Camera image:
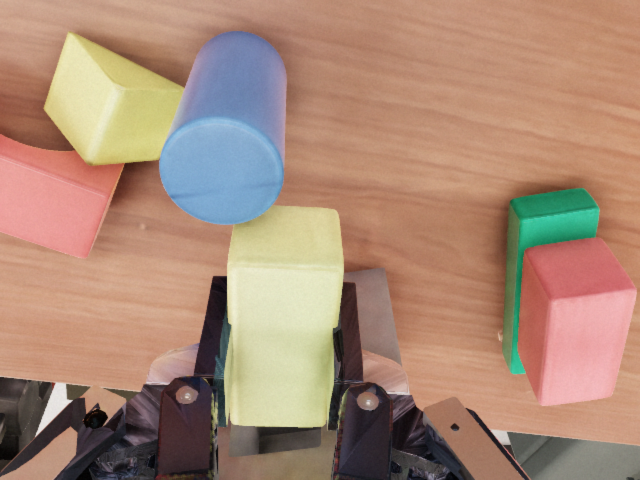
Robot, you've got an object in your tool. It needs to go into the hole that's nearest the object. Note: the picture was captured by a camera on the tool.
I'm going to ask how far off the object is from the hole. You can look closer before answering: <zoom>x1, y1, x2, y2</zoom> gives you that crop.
<zoom>40, 70, 420, 450</zoom>
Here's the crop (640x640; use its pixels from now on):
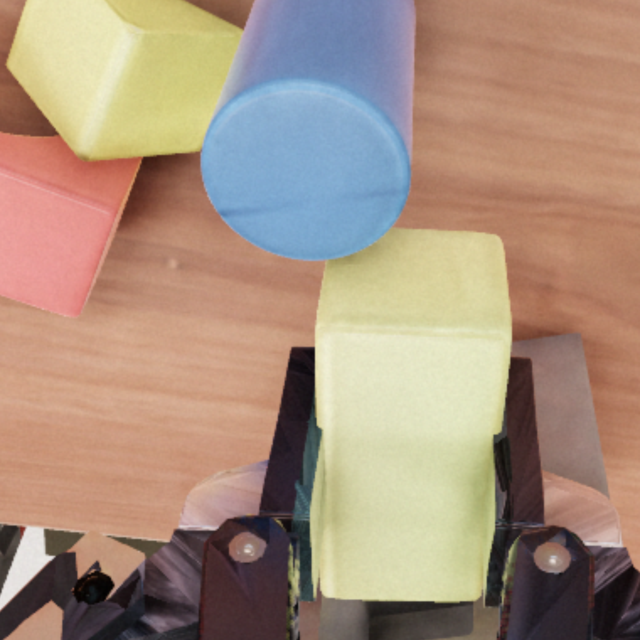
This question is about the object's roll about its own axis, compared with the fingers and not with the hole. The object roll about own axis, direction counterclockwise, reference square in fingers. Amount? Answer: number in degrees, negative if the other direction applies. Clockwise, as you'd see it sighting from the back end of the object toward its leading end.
1
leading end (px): [403, 540]
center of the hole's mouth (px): [397, 574]
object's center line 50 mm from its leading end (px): [413, 328]
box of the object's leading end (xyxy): [319, 482, 482, 606]
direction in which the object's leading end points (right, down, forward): [-0.07, 0.83, 0.55]
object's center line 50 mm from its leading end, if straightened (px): [338, 349]
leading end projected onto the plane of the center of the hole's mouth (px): [413, 570]
